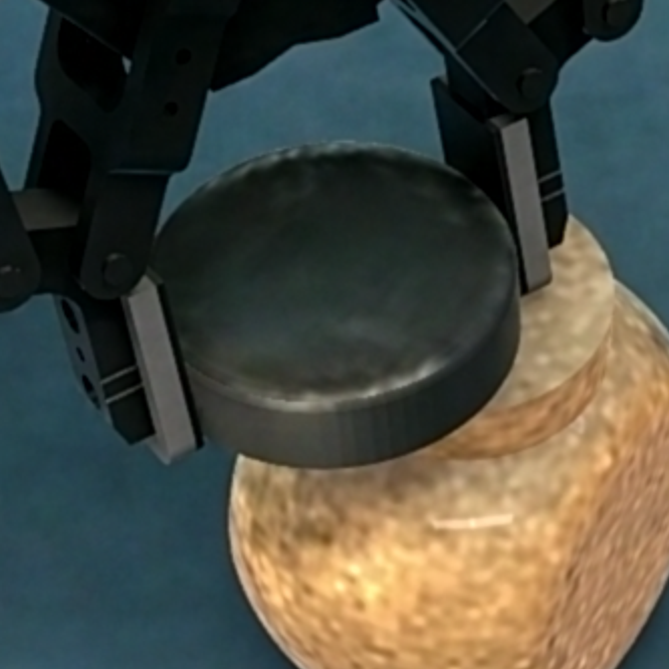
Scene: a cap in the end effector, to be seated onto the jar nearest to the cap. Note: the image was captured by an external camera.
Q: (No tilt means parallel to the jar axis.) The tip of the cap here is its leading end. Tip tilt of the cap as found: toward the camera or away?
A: As found, the tip is tilted 4.0° toward the camera.
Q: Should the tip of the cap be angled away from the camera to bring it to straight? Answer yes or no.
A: yes
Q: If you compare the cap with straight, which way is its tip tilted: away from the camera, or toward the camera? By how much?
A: Toward the camera, 4.0 degrees
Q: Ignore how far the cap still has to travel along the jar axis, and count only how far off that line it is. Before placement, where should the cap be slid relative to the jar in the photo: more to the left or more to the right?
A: It should be slid more to the right.
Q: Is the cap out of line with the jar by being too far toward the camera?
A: Yes
